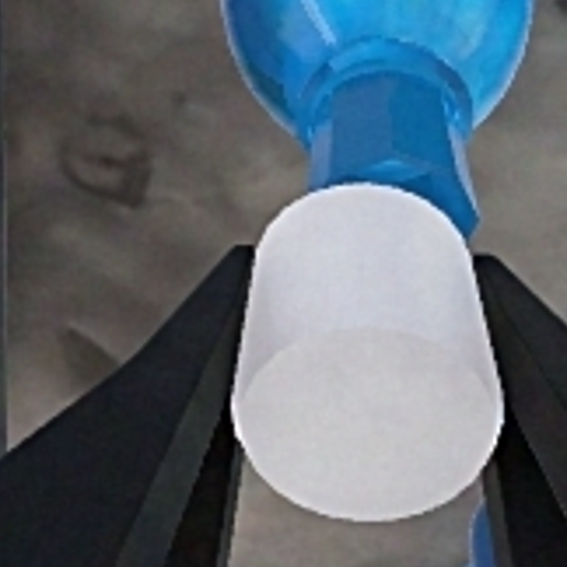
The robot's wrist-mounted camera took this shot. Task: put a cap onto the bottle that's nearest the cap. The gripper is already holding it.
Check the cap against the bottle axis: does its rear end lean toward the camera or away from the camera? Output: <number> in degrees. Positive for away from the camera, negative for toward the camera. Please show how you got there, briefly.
If it were straight, the cap would be seen about 47° from end-on
It's seen about 40° from end-on
Its rear end leans 47 - 40 = 7° toward the camera, so its leading end points away from the camera
=> -7
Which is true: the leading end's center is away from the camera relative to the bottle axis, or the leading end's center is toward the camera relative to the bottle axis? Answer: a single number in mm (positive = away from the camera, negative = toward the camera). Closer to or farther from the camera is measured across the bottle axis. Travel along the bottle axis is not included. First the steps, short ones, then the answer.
Leading end at (361, 277), bottle at (392, 220)
Gap along the axis ≈ 7.7 mm
Pushed straight on, it lands at (360, 236)
Its miss has a component of 15.2 px away from the camera
Scale that way ≈ 5.15 px/mm
Offset = 15.2 / 5.15 = 3.0 mm
=> 3.0
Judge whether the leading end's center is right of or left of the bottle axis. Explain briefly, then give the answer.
Leading end at (361, 277), bottle at (392, 220)
Gap along the axis ≈ 7.7 mm
Pushed straight on, it lands at (360, 236)
Its miss has a component of 32.7 px left
Scale that way ≈ 6.73 px/mm
Offset = 32.7 / 6.73 = 4.9 mm
=> left
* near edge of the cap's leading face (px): (356, 183)
